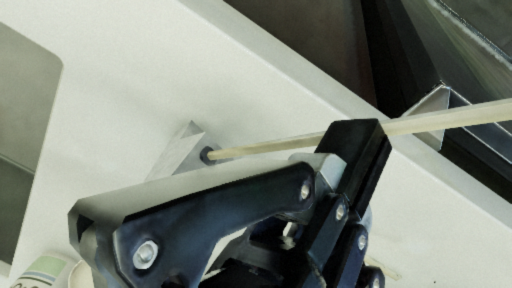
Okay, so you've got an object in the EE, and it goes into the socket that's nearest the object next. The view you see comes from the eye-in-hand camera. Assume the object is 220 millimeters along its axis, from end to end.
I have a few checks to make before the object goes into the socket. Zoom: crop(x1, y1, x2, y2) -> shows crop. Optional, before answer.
crop(170, 110, 270, 210)
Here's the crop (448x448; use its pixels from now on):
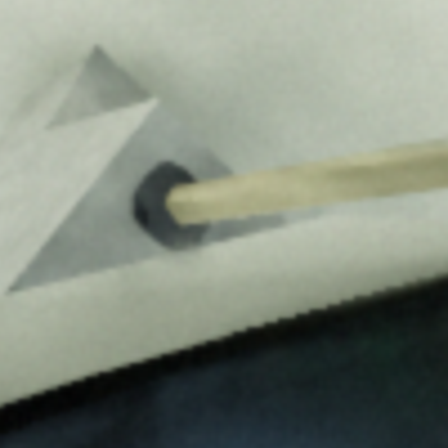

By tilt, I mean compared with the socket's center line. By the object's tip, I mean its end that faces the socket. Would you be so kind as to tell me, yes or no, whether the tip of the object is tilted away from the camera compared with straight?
No

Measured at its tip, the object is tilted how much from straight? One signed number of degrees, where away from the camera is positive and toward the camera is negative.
-16.7°

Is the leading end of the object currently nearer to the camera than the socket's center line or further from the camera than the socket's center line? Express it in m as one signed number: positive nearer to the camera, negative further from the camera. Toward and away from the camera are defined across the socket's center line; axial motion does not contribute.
0.000
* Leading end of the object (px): (181, 205)
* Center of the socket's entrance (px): (174, 206)
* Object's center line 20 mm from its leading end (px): (293, 188)
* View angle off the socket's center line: 26.1°
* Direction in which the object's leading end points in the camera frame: [-0.76, 0.13, 0.63]
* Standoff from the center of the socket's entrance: 0.002 m
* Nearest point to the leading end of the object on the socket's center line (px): (182, 205)
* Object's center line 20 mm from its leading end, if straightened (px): (256, 194)
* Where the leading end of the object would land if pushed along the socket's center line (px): (173, 206)
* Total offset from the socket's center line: 0.000 m
